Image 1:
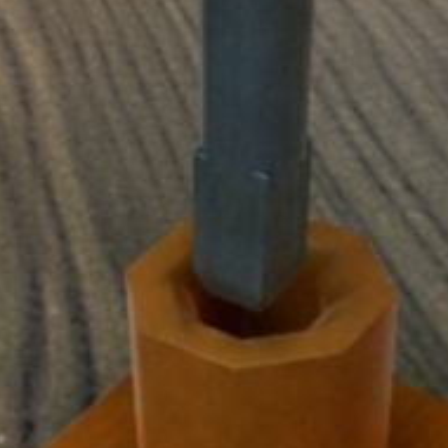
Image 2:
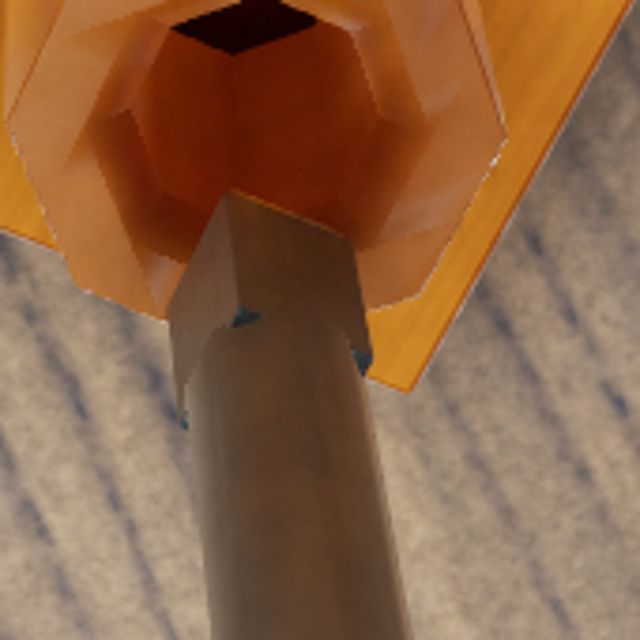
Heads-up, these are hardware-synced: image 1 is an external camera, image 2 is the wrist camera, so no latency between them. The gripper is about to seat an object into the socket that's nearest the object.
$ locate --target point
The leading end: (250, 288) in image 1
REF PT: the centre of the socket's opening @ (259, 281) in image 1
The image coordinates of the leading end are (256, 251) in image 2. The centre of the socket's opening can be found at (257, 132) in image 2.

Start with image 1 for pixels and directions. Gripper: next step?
Move the object 6 mm to the far side. Then guide it straight in.
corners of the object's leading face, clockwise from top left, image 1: (199, 295), (238, 259), (299, 282), (261, 319)
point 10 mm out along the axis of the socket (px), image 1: (259, 197)
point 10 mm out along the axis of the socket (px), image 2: (266, 214)
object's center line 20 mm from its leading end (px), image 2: (282, 432)
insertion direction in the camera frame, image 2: [-0.04, -0.63, 0.77]
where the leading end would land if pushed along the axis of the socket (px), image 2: (253, 225)
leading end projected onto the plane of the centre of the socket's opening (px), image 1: (250, 314)
